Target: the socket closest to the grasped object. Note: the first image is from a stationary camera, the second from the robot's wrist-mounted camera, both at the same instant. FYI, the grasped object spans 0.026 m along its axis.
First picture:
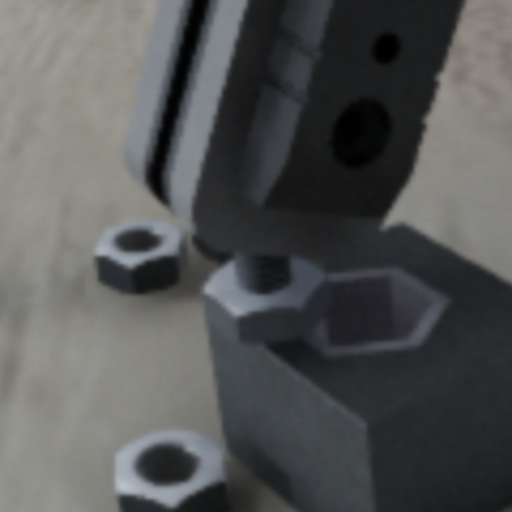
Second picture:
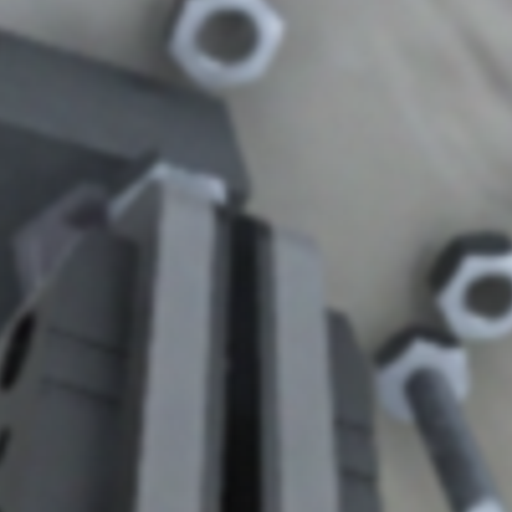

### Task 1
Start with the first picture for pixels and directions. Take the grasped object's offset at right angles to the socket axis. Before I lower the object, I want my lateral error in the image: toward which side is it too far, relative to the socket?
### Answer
The left.
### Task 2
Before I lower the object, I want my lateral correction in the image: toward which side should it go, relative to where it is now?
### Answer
The right.
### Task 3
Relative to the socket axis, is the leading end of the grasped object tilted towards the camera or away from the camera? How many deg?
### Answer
towards, 1 degree
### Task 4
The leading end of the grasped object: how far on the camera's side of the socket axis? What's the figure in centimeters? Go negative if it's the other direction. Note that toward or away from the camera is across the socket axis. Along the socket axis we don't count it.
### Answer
0.23
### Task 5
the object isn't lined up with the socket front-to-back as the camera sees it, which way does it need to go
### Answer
back, away from the camera
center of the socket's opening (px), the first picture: (363, 309)
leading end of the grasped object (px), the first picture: (269, 314)
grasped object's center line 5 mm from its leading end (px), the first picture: (263, 273)
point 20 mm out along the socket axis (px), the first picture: (352, 140)
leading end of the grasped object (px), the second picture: (164, 199)
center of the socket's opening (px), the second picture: (96, 259)
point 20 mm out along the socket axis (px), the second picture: (108, 392)
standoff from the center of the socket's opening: 0.17 cm
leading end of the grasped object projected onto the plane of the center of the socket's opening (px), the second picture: (162, 190)
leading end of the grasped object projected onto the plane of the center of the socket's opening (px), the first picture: (270, 328)
